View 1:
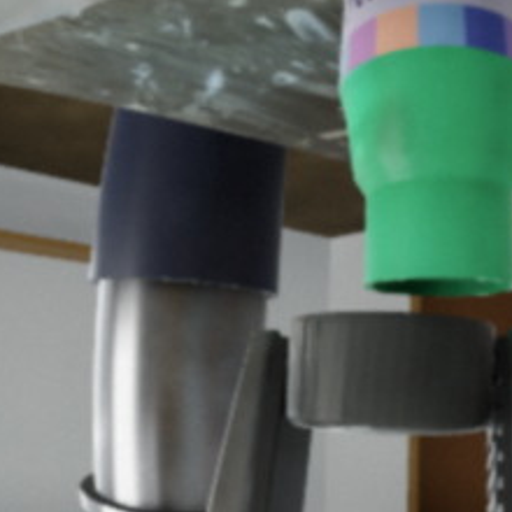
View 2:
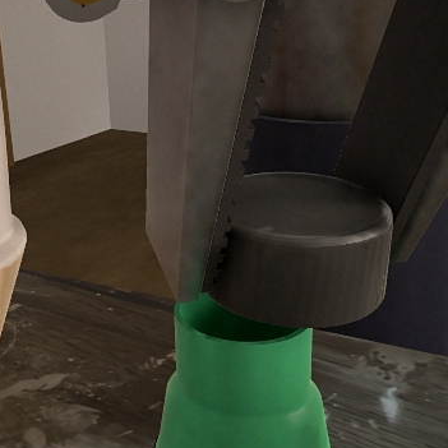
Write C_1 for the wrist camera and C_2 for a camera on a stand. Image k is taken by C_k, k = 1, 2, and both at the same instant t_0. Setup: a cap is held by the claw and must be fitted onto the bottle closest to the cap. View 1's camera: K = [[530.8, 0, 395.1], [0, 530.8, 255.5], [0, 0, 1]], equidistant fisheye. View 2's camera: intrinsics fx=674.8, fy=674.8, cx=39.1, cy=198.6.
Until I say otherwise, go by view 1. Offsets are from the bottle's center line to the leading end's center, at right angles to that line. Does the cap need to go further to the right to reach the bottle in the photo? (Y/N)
Y
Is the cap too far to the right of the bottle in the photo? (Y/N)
N
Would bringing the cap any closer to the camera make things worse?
Yes
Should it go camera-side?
No.
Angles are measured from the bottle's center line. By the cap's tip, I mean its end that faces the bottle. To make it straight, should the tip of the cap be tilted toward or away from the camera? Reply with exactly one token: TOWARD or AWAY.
TOWARD
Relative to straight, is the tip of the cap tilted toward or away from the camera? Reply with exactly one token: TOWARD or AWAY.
AWAY
